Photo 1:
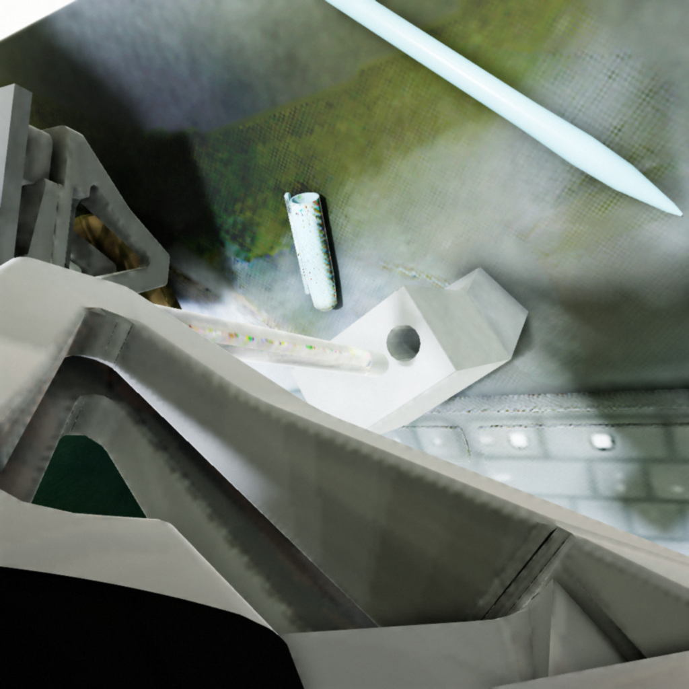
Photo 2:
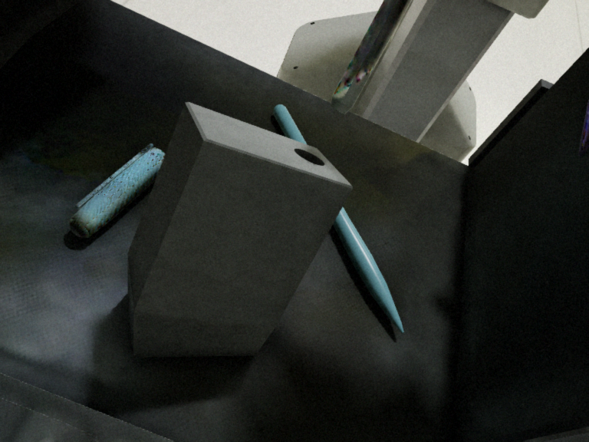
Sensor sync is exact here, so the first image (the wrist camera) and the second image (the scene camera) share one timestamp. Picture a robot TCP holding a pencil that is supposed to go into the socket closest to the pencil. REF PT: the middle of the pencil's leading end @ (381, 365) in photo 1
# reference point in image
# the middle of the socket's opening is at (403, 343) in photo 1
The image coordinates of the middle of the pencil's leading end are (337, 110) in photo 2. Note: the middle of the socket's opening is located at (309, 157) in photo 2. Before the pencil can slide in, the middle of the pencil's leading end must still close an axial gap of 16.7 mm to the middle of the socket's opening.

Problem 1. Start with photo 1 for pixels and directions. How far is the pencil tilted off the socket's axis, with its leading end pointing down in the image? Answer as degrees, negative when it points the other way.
7.7

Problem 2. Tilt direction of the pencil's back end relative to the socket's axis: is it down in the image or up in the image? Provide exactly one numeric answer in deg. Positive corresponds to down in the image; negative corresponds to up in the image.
-7.7

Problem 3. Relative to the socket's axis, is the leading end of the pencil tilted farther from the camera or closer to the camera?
farther

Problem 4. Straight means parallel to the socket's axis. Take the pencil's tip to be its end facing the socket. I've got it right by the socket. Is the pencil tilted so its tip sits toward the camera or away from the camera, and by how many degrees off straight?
Tip away from the camera, 2.5°

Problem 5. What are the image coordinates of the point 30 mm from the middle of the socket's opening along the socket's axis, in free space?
(351, 347)

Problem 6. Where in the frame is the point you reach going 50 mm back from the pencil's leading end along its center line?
(271, 346)

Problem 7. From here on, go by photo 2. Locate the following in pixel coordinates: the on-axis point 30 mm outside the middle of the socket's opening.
(356, 63)

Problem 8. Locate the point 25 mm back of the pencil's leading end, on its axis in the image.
(383, 27)

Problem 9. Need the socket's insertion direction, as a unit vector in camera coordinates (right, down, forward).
[-0.43, 0.83, 0.36]

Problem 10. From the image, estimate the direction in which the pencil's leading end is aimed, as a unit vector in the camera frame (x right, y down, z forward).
[-0.47, 0.85, 0.23]

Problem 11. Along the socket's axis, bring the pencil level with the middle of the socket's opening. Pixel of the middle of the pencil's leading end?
(310, 162)

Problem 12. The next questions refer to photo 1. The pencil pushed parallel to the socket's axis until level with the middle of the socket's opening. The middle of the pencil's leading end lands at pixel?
(407, 361)
